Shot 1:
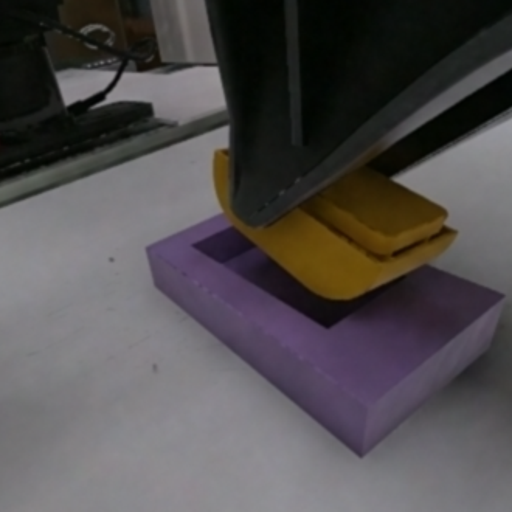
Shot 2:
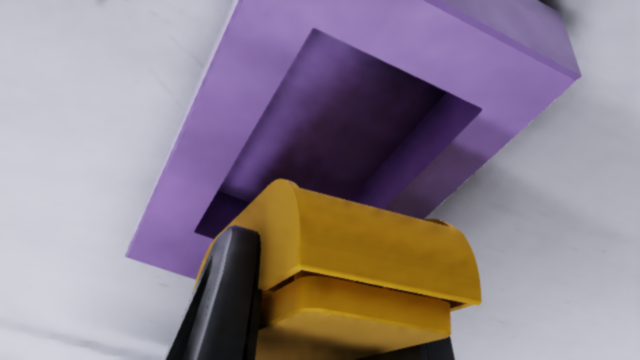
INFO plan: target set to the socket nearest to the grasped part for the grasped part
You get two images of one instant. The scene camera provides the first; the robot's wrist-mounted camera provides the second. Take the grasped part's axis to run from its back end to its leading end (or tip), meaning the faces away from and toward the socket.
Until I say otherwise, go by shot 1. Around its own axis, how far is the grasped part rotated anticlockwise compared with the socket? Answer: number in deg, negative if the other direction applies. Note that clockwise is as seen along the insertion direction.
-1
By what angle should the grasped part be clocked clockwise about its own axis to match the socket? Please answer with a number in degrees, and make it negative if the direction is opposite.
-1
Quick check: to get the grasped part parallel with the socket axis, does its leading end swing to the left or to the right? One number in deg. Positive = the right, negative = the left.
15
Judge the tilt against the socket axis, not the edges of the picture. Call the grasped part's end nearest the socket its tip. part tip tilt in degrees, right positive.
-15
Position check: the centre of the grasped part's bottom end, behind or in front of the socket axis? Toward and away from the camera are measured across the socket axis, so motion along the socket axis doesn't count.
in front
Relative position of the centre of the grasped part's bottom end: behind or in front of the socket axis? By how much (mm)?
2.4 mm in front
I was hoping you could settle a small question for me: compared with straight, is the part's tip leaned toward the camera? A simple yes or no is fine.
No
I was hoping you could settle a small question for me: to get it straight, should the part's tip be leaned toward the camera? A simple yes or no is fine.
Yes
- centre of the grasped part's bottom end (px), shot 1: [306, 242]
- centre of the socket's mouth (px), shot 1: [285, 258]
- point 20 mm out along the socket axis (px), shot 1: [283, 202]
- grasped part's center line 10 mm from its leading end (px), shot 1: [315, 214]
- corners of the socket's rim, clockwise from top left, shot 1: [189, 245], [258, 213], [407, 276], [327, 329]
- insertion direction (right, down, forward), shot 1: [0.15, 0.81, 0.56]
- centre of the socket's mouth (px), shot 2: [316, 179]
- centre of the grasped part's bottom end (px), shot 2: [312, 229]
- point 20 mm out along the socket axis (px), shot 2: [306, 261]
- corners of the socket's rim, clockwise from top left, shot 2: [313, 27], [483, 109], [319, 275], [193, 232]
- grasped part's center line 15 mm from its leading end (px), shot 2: [307, 301]
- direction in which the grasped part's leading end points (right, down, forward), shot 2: [0.06, -0.90, 0.43]
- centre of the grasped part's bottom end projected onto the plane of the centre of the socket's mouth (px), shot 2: [316, 201]
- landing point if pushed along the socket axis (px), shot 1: [306, 262]
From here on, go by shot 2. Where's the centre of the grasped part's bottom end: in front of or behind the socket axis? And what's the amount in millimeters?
7.0 mm behind
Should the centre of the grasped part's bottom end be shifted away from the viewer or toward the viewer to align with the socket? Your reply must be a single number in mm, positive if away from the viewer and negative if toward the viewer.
-7.0
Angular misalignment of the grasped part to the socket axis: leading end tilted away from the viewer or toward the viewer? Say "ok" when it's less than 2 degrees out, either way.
toward
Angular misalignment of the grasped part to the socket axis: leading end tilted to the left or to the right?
left
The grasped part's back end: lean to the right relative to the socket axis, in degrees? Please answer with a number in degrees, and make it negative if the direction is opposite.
3
